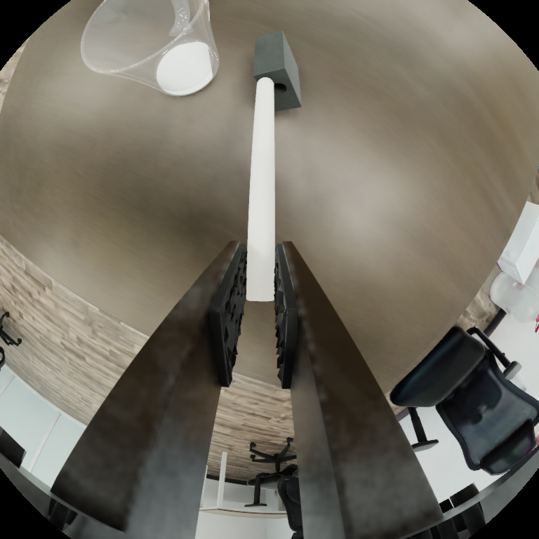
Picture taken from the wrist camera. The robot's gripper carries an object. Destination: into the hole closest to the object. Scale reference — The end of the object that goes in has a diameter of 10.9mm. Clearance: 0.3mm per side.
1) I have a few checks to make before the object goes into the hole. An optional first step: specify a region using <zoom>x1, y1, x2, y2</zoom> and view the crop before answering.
<zoom>220, 40, 320, 140</zoom>
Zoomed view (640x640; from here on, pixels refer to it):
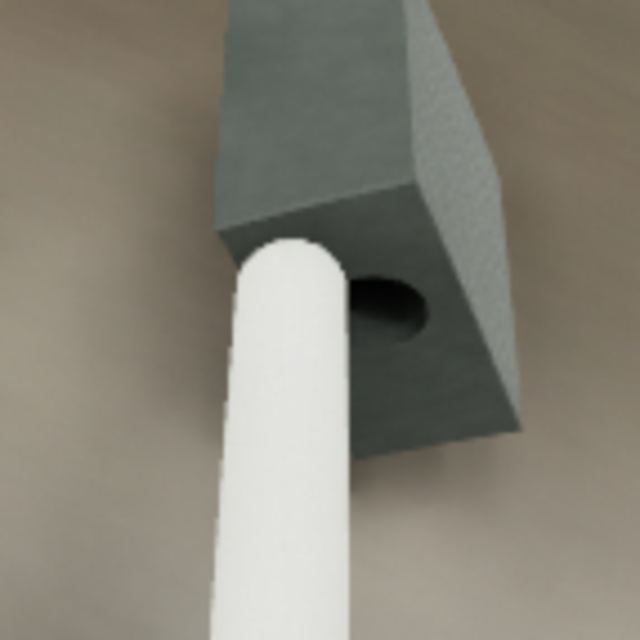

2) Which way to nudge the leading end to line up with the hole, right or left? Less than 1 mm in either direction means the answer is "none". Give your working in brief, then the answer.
Leading end at (292, 270), hole at (373, 313)
Gap along the axis ≈ 1.5 mm
Pushed straight in, it lands at (292, 261)
Its miss has a component of 80.9 px left
Scale that way ≈ 9.65 px/mm
Offset = 80.9 / 9.65 = 8.4 mm
Answer: Right

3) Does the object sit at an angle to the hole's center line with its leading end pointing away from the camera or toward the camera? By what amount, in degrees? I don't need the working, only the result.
9° away

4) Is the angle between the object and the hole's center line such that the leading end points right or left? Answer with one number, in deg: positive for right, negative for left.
0

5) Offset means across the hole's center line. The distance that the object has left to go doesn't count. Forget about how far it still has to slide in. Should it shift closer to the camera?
No

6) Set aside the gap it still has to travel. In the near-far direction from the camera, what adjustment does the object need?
Move it farther from the camera.

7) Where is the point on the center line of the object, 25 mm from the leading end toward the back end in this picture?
(287, 411)

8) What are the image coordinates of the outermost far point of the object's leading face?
(293, 306)

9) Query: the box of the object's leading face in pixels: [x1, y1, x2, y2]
[244, 234, 340, 306]

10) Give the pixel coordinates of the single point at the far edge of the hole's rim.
(372, 347)

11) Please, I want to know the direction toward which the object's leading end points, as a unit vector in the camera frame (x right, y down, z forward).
[0.01, -0.99, 0.17]

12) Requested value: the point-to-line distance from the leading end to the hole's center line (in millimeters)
11.7
